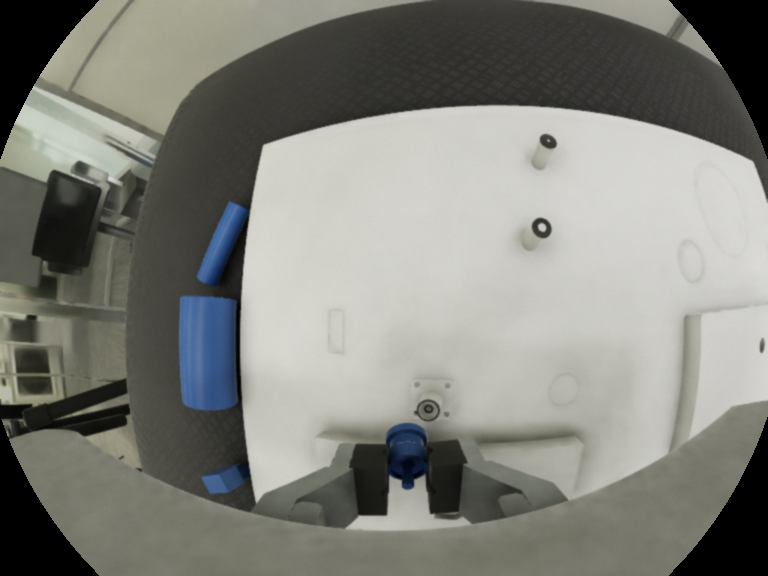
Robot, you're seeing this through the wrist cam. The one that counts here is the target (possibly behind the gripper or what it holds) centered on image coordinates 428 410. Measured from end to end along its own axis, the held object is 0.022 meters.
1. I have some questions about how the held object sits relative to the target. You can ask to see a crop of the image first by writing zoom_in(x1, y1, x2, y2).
zoom_in(310, 360, 470, 520)
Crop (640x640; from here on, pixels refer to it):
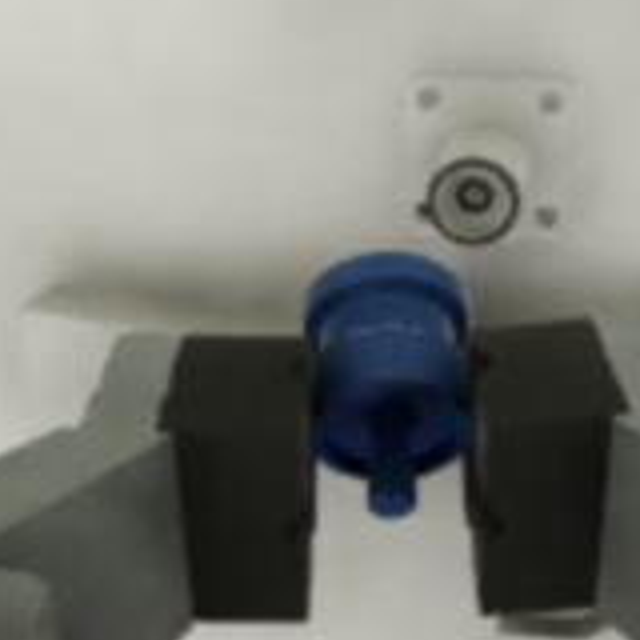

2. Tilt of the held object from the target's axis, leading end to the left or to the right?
Left

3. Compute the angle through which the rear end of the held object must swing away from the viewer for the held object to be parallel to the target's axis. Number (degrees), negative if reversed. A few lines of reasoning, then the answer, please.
Leading end at (385, 307)
20 mm back along its center line: (392, 485)
If it were straight, that would be at (335, 410)
The difference has a component of 62.7 px away from the viewer
At about 11.15 px/mm, that's 62.7 / 11.15 = 5.6 mm
Its rear end leans asin(5.6 / 20) = 16° that way, so its leading end points toward the viewer
Answer: -16

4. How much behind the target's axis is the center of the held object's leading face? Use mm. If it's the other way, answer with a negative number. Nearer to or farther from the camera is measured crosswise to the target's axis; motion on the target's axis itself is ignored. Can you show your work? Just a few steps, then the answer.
Leading end at (385, 307), target at (472, 203)
Gap along the axis ≈ 4.6 mm
Pushed straight on, it lands at (394, 288)
Its miss has a component of 107.0 px away from the viewer
Scale that way ≈ 10.15 px/mm
Offset = 107.0 / 10.15 = 10.5 mm
Answer: +10.5

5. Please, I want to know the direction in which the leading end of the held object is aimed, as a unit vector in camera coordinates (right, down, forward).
[0.04, -0.24, 0.97]

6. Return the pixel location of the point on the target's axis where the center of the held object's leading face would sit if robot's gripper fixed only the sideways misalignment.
(467, 219)
